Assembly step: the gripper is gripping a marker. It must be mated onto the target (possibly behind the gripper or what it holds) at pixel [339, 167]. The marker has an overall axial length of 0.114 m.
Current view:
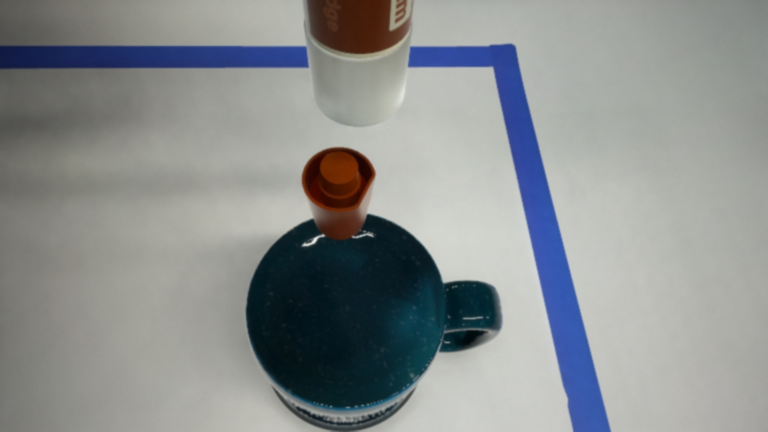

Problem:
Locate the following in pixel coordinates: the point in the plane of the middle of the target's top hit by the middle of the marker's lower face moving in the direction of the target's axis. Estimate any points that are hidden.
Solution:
(355, 162)
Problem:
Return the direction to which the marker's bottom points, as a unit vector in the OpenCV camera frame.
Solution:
[-0.05, 0.48, 0.88]
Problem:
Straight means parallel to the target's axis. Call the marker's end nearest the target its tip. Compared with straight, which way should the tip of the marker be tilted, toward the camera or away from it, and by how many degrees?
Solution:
Away from the camera, 3°
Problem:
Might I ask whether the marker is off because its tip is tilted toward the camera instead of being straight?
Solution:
Yes
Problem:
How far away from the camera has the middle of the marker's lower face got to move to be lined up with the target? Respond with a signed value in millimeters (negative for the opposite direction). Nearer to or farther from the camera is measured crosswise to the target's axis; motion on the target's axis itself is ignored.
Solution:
-1.4
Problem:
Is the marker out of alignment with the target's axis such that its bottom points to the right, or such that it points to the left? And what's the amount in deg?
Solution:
right, 2°
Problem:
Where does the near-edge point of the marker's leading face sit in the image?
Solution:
(358, 127)
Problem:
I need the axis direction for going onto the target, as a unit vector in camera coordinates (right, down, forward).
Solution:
[-0.08, 0.43, 0.90]
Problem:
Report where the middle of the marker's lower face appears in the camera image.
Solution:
(358, 91)
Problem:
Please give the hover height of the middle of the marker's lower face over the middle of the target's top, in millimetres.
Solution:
26.1 mm
